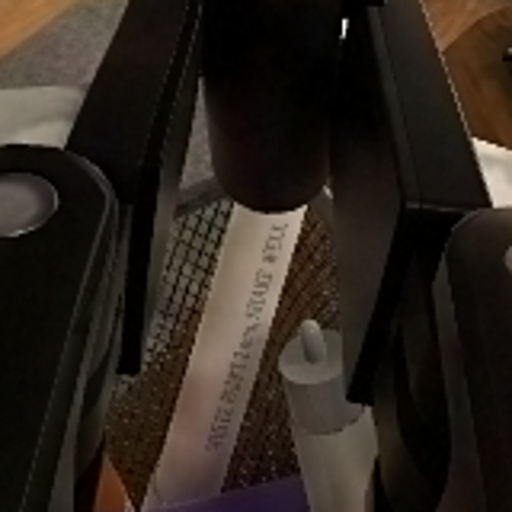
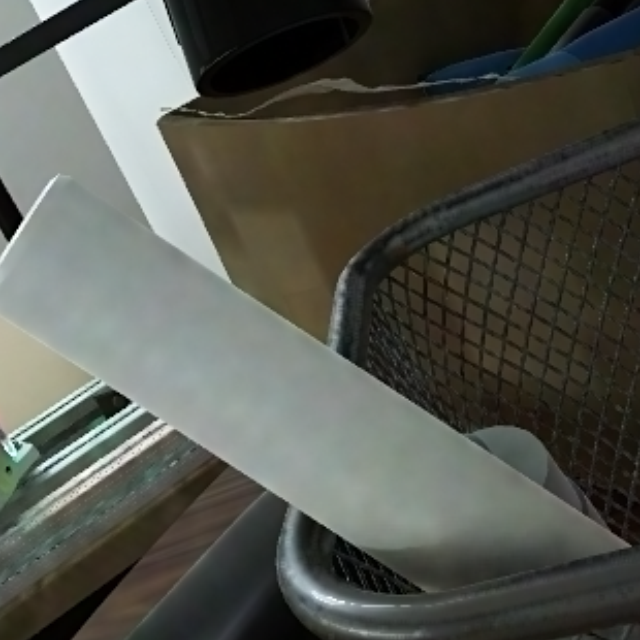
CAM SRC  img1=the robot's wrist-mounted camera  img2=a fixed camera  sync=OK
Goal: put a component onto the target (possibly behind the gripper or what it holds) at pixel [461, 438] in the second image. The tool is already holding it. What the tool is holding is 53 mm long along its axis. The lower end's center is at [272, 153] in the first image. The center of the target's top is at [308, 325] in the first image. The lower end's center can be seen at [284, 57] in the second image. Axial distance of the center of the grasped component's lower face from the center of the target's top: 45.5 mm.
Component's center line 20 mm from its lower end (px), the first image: [271, 90]
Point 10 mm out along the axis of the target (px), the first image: [297, 291]
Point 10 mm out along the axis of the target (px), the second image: [428, 363]
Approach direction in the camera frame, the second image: [0.46, 0.82, 0.35]
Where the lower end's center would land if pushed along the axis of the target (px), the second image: [447, 429]
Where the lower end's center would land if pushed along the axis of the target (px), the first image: [323, 334]
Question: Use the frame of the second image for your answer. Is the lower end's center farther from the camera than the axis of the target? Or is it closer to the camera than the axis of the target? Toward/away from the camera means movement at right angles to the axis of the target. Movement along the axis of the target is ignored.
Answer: Farther
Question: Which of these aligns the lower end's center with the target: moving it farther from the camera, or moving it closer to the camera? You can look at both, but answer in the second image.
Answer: Closer
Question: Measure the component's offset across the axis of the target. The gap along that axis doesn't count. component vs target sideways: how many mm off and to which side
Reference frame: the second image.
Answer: 1.0 mm, left
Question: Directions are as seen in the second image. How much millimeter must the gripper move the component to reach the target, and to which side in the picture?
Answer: 1.0 mm to the right
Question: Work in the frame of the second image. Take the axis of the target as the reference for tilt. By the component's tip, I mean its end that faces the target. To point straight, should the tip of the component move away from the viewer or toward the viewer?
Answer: away
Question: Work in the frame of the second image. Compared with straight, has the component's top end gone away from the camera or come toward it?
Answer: Away
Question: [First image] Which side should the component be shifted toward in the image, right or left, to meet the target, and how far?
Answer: Left, 2.2 mm
